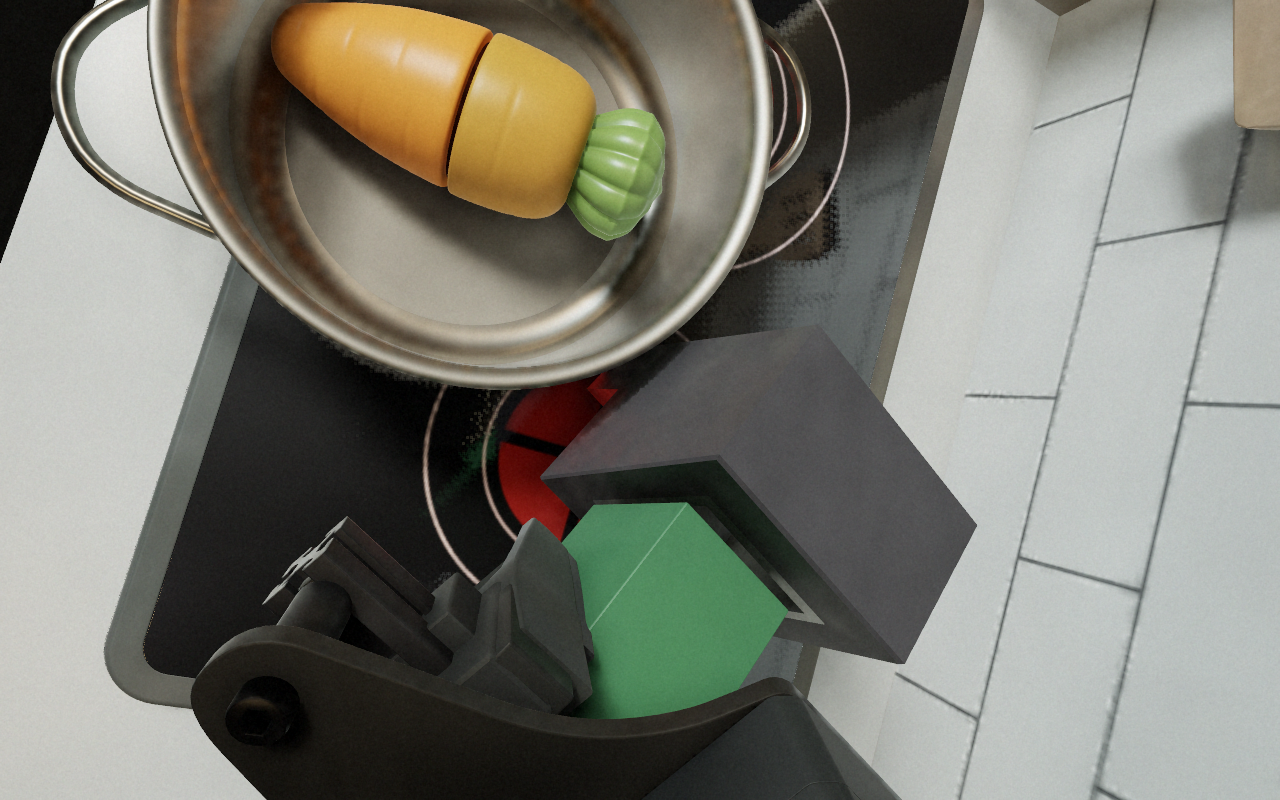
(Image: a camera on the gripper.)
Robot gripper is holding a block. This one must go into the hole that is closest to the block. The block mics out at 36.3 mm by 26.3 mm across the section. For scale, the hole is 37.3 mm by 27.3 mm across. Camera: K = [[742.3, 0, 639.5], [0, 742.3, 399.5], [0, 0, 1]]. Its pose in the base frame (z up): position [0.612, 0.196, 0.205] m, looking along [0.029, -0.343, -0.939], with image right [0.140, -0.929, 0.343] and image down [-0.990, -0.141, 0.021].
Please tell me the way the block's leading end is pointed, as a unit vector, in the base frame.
[0.77, -0.60, -0.20]
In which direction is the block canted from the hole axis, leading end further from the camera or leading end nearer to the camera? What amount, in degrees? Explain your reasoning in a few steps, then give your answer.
Leading end at [682, 552]
20 mm back along its center line: [614, 642]
If it were straight, that would be at [615, 642]
The difference has a component of 0.4 px further from the camera
At about 1.11 px/mm, that's 0.4 / 1.11 = 0.4 mm
Its tail end leans asin(0.4 / 20) = 1° that way, so its leading end points nearer to the camera
So: nearer, 1 deg
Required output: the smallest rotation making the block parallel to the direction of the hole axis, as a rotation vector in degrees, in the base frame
[1, 1, 0]
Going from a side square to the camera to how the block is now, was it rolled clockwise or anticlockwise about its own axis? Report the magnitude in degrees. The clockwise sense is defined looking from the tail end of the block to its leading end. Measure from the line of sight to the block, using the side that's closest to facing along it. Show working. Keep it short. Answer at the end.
Across its leading end, its midline runs from [634, 502] to [727, 599]
Square to the camera, that would run from [625, 507] to [741, 598]
So it's rolled about 25° clockwise
So: clockwise, 25 deg
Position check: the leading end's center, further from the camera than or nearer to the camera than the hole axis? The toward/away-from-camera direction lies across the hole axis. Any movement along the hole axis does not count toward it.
nearer
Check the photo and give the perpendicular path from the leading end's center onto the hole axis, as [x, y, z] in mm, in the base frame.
[-3.9, -3.4, -4.3]
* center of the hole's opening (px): [696, 556]
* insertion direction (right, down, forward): [0.59, -0.68, 0.43]
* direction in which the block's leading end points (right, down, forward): [0.60, -0.68, 0.42]
